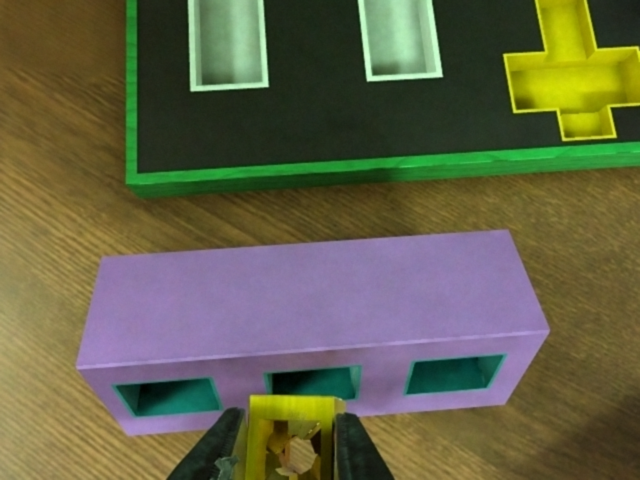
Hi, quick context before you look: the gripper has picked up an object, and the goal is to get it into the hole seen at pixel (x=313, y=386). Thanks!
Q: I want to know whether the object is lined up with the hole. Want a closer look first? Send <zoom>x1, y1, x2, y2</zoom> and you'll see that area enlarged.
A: <zoom>130, 210, 400, 480</zoom>
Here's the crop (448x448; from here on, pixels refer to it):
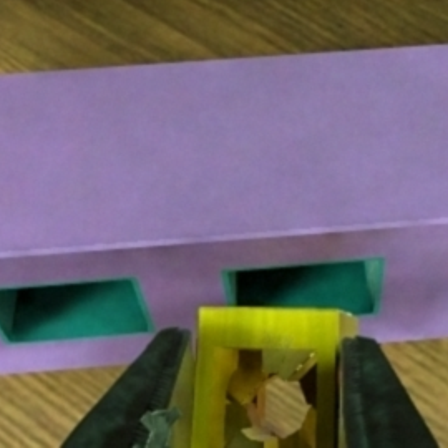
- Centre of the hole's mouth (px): [304, 293]
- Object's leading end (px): [281, 311]
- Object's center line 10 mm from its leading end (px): [278, 404]
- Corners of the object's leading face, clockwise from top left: [197, 306], [338, 308], [358, 315], [232, 314]
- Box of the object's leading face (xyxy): [197, 306, 358, 315]
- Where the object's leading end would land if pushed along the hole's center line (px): [277, 247]
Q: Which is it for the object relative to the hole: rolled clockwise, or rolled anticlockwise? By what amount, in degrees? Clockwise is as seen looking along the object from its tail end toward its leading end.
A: 12° anticlockwise
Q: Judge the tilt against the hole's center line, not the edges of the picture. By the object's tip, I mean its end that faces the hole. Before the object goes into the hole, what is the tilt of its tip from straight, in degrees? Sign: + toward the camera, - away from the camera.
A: +21°
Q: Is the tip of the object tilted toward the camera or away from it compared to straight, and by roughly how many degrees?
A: Toward the camera, 21°
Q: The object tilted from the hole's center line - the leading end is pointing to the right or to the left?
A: Right
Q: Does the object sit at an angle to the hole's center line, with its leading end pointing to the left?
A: No
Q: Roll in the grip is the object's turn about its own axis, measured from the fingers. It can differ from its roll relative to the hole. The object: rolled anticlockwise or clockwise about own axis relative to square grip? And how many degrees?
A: 12° anticlockwise
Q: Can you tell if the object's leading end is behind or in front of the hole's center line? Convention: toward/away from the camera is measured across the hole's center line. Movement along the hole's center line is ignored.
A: In front
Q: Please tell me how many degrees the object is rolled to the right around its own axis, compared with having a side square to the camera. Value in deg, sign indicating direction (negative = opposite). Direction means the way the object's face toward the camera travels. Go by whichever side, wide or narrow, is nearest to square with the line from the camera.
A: -14
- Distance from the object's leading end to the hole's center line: 13.9 mm
